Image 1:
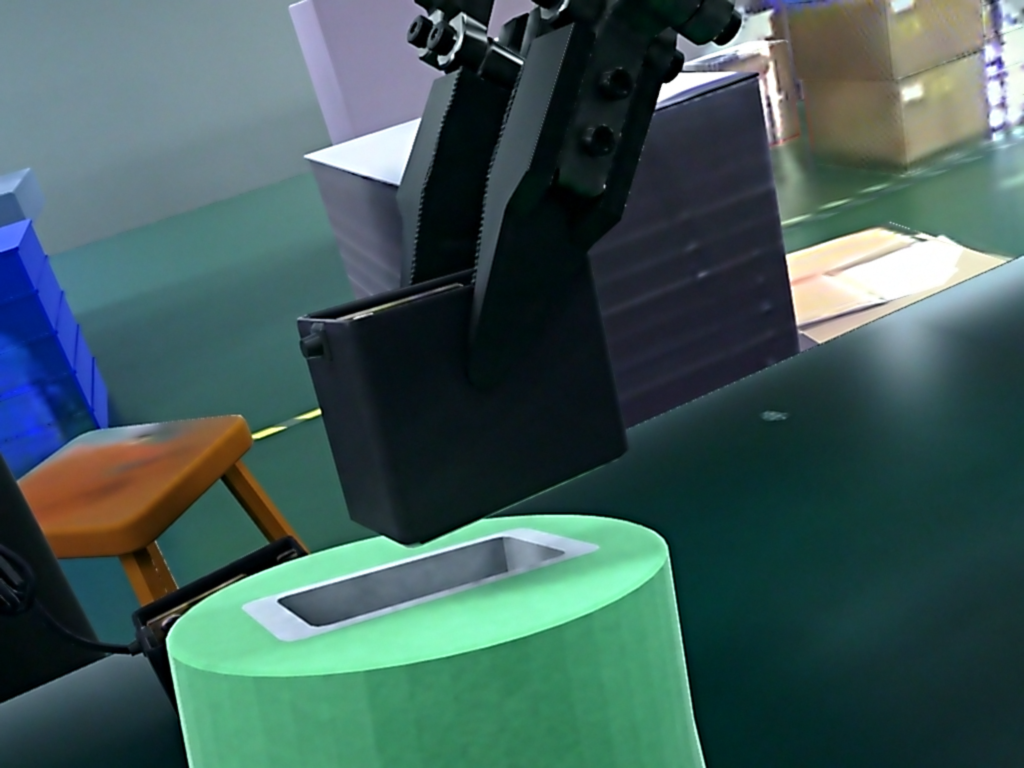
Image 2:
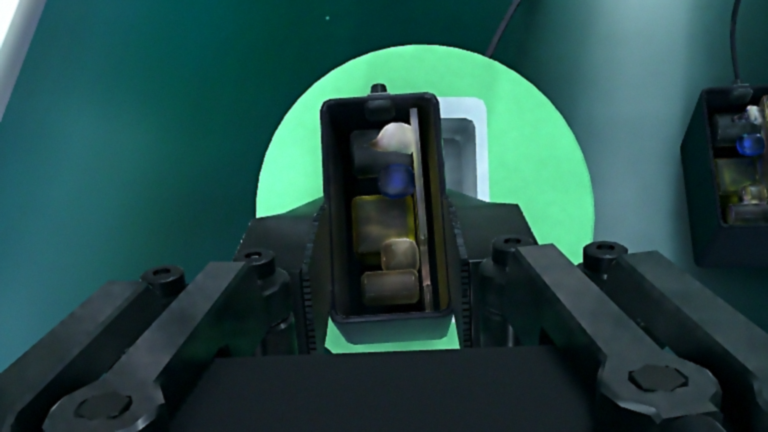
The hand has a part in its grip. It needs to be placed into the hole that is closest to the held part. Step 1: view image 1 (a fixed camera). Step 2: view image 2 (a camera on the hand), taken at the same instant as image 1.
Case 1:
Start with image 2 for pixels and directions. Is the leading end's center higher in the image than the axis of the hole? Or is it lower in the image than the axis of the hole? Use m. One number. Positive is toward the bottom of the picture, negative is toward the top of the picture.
0.0126
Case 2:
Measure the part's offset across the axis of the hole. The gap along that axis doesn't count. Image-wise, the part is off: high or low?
Low
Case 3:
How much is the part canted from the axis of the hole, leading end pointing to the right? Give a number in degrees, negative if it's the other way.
6
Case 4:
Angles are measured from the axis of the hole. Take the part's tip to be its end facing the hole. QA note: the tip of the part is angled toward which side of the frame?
Right
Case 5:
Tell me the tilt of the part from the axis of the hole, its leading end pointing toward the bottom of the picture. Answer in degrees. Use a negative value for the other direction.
7
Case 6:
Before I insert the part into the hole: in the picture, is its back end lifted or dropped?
Lifted
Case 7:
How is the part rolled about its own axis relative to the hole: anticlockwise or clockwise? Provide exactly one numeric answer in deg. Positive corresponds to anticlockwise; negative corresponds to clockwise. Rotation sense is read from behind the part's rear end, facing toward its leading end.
3
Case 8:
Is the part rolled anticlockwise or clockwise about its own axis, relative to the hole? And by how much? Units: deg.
Anticlockwise, 3°
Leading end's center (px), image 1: (492, 489)
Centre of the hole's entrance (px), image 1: (421, 576)
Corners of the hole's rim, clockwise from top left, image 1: (273, 599), (504, 535), (571, 552), (315, 629)
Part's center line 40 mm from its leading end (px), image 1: (443, 283)
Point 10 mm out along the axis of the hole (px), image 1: (413, 526)
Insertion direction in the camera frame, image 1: [0.16, 0.99, 0.07]
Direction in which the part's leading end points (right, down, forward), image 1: [0.22, 0.95, 0.22]
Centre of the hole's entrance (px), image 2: (428, 207)
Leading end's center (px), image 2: (391, 246)
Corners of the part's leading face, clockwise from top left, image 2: (336, 159), (434, 152), (449, 339), (345, 346)
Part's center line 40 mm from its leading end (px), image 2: (385, 202)
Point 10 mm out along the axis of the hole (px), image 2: (432, 201)
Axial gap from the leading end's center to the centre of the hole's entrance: 0.0154 m
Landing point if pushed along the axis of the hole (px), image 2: (386, 252)
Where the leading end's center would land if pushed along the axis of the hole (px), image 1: (505, 568)
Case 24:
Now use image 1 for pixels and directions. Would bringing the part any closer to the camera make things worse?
Yes
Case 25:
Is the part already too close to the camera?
Yes
